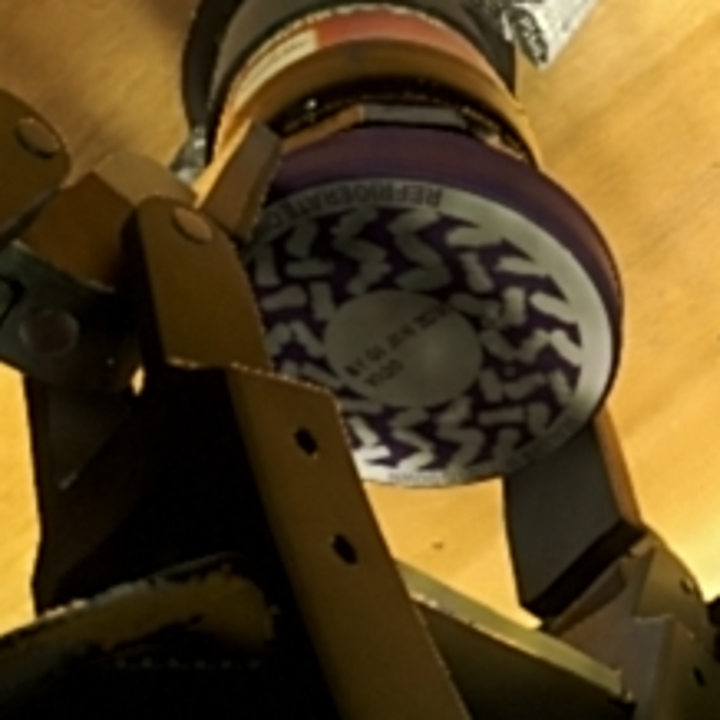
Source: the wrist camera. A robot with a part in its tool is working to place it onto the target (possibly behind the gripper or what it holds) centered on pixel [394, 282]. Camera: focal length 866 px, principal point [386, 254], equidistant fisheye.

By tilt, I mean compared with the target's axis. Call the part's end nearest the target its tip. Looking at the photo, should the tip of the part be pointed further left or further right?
It should be pointed further left.
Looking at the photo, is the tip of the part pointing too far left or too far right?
It's pointing too far right.
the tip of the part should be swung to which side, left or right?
left
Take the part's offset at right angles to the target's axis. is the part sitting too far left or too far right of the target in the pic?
too far right
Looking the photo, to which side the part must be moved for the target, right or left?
Left
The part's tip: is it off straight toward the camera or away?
Toward, by 7.7°.
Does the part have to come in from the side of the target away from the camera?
No
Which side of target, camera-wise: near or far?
Near.
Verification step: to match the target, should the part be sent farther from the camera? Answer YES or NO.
YES
